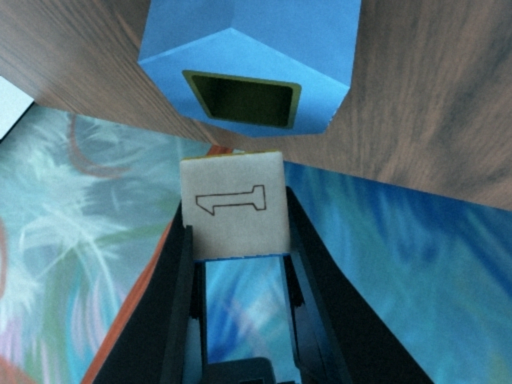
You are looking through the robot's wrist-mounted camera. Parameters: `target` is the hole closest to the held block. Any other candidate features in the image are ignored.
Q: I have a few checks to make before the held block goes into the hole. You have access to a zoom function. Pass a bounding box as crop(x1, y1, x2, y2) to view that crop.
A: crop(170, 0, 440, 270)
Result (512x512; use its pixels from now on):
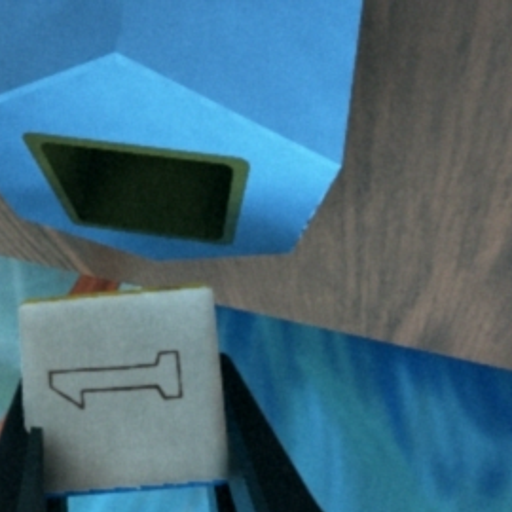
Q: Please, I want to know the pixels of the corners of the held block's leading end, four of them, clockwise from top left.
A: (13, 298), (212, 280), (205, 317), (63, 330)
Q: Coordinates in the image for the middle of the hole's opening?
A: (143, 198)
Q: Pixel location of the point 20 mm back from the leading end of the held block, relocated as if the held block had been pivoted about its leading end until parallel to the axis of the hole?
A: (106, 418)
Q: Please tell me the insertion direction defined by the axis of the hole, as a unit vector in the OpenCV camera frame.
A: [0.16, -0.98, 0.11]
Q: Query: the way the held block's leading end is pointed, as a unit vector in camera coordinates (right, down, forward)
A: [-0.08, -0.99, 0.09]
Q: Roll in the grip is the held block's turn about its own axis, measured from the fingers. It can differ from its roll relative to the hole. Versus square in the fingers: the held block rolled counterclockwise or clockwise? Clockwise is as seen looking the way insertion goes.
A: counterclockwise
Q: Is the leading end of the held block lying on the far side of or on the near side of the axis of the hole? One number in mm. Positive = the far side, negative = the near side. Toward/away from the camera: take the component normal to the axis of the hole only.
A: 0.9
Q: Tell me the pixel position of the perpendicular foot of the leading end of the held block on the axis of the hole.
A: (124, 308)
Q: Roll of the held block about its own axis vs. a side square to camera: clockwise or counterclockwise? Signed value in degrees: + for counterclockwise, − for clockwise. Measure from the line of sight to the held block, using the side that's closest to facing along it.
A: 6
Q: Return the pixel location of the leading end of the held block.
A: (125, 309)
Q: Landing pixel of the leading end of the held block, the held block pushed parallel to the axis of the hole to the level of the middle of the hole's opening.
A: (143, 200)
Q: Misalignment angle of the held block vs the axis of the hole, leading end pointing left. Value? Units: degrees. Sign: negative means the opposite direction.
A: 14
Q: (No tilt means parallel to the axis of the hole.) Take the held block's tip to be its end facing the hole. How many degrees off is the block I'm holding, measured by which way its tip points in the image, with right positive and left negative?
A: -14°
